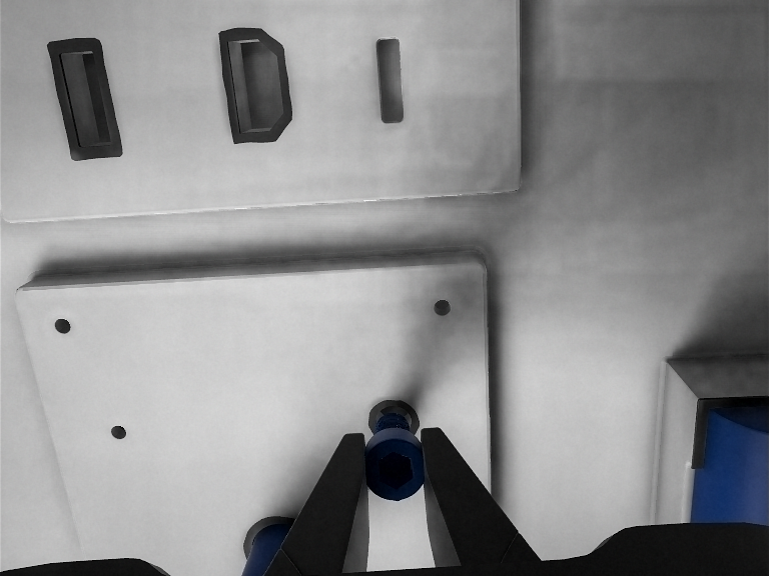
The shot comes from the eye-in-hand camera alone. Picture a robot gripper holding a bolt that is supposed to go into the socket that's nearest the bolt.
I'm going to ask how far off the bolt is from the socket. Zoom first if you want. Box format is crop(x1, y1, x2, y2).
crop(310, 370, 490, 550)
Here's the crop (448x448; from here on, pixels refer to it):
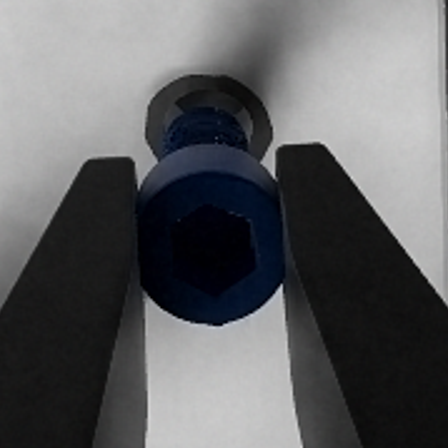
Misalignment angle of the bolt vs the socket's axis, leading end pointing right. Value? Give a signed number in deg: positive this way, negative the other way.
-2
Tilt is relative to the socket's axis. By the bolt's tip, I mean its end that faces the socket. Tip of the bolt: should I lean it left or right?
Right.
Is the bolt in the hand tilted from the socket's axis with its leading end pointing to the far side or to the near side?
far side
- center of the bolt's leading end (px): (205, 146)
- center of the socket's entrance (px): (207, 129)
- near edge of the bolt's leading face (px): (207, 104)
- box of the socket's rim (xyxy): [163, 89, 252, 167]
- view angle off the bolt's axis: 17°
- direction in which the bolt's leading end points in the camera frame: [0.00, -0.08, 1.00]
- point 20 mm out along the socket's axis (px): (200, 248)
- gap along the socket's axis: 3.1 mm
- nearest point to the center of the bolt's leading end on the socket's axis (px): (206, 145)
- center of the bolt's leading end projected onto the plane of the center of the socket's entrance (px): (206, 129)
